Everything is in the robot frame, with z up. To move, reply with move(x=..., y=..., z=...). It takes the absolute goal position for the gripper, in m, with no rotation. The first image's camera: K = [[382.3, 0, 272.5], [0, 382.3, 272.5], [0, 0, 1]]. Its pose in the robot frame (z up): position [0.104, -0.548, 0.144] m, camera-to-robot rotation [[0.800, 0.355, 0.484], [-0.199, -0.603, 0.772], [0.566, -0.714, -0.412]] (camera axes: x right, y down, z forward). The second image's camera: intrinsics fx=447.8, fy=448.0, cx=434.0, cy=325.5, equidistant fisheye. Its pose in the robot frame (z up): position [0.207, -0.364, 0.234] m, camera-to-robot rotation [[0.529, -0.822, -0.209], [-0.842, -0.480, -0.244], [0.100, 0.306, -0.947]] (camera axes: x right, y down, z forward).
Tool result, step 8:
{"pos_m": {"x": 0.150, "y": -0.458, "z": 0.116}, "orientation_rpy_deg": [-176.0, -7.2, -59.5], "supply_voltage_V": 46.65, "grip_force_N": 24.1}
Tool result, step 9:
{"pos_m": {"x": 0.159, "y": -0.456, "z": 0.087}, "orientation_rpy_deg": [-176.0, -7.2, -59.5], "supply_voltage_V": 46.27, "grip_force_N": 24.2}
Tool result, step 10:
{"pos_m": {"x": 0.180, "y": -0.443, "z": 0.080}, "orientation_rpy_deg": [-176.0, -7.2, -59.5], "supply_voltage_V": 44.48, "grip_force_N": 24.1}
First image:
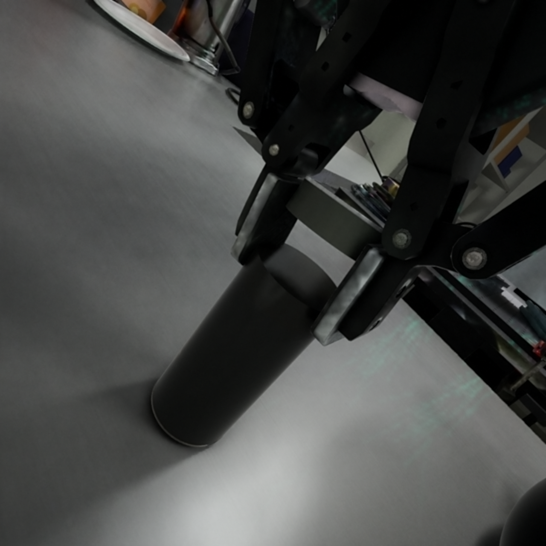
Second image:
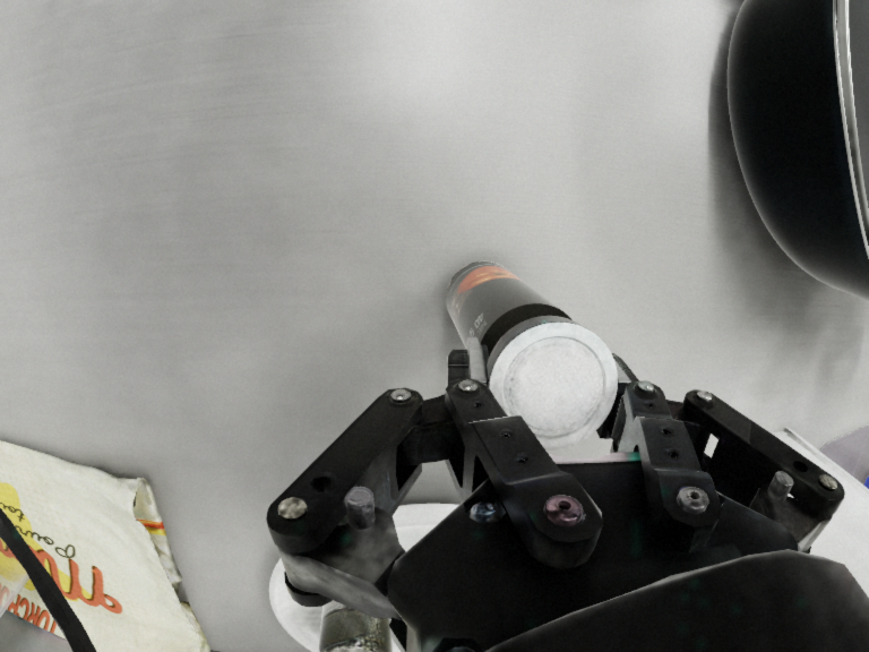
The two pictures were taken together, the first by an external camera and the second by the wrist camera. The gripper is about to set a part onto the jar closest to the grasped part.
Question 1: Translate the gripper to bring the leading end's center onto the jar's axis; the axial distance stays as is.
move(x=0.180, y=-0.444, z=0.080)
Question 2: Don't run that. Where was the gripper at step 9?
{"x": 0.159, "y": -0.456, "z": 0.087}
